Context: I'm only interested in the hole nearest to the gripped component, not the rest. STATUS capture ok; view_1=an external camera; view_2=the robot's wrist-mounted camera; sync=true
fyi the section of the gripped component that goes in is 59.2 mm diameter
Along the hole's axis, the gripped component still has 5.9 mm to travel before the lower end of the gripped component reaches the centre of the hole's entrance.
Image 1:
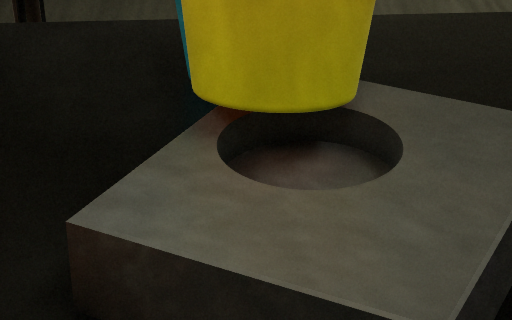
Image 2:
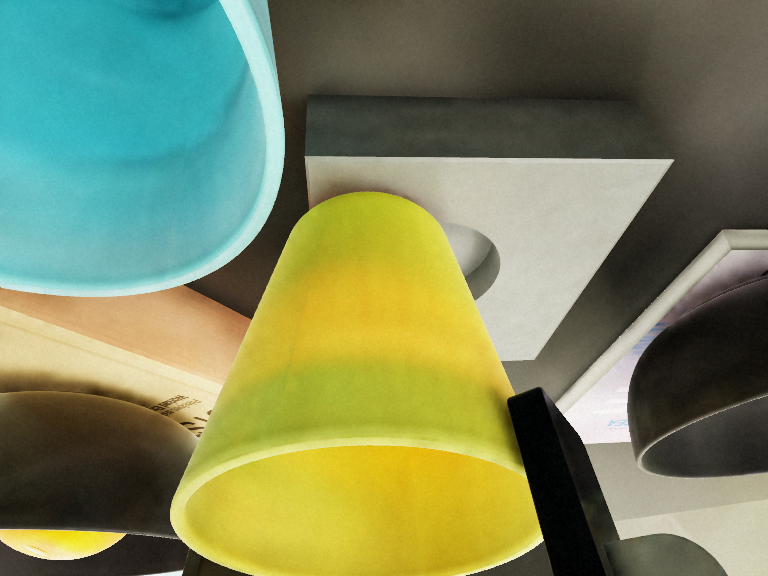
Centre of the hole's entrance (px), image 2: [422, 276]
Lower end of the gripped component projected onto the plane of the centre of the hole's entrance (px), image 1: [273, 109]
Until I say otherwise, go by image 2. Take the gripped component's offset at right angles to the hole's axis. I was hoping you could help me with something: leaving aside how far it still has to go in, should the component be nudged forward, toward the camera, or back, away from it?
back
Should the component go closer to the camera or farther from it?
Farther
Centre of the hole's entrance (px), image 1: [309, 143]
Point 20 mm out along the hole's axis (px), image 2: [428, 321]
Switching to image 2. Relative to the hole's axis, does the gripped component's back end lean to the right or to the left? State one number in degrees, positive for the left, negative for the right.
+2
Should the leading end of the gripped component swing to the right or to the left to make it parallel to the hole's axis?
Left
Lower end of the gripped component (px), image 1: [274, 93]
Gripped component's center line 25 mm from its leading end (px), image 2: [368, 314]
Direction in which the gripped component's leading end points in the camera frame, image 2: [-0.02, -0.69, 0.72]
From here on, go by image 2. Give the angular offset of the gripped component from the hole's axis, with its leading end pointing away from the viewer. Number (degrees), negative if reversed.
+11
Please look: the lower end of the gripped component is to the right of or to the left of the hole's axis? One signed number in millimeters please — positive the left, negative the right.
+18.5
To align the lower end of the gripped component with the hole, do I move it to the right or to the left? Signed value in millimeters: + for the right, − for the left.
+18.5
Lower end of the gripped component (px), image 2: [368, 260]
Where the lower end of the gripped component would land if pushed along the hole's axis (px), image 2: [367, 247]
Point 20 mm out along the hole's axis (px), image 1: [311, 85]
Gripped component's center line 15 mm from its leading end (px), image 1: [275, 49]
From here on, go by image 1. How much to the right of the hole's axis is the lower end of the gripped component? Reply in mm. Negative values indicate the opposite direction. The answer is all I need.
-12.0
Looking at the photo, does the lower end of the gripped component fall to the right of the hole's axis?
No
